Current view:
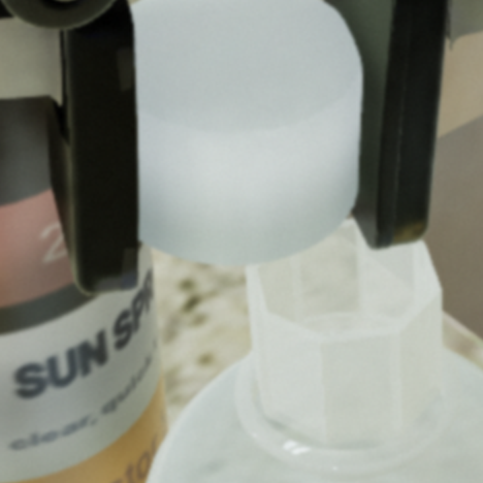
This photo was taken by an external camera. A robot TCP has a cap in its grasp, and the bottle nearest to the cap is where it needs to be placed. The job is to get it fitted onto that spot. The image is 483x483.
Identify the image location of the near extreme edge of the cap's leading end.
(232, 267)
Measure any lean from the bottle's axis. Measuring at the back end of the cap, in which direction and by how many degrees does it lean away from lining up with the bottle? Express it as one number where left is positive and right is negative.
-5°
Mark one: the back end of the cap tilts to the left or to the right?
right
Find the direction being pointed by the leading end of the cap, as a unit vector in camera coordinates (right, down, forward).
[0.02, 0.79, 0.62]
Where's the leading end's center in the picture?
(229, 178)
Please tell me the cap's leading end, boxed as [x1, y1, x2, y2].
[101, 99, 358, 266]
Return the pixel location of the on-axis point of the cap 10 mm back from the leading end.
(230, 109)
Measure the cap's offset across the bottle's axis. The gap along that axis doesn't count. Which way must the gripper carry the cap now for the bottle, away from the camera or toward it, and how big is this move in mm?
Away from the camera, 4.0 mm.
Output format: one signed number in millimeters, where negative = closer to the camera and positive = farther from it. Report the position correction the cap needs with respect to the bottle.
4.0
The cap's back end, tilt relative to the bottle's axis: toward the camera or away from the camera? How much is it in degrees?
4 degrees toward
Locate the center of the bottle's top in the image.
(341, 278)
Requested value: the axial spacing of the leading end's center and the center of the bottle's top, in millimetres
18.9
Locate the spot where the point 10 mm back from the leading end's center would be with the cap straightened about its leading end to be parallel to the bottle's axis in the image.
(222, 105)
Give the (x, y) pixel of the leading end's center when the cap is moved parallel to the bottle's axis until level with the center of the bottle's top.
(241, 306)
